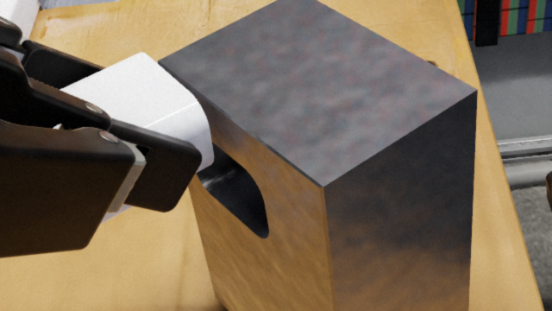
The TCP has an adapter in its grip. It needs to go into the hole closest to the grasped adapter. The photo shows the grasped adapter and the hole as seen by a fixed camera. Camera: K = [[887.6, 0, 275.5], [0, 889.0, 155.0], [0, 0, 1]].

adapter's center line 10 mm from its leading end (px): (148, 121)
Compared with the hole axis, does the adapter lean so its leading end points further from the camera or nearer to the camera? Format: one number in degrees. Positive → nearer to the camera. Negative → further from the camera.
0
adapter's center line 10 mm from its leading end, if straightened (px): (148, 122)
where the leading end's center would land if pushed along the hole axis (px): (186, 101)
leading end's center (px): (175, 107)
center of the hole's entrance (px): (226, 181)
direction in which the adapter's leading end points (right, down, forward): [0.80, -0.45, 0.40]
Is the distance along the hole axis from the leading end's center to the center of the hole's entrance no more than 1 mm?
no
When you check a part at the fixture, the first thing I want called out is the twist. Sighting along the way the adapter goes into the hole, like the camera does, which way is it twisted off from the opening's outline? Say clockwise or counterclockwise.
clockwise
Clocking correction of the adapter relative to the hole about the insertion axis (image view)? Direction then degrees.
CCW 3 deg
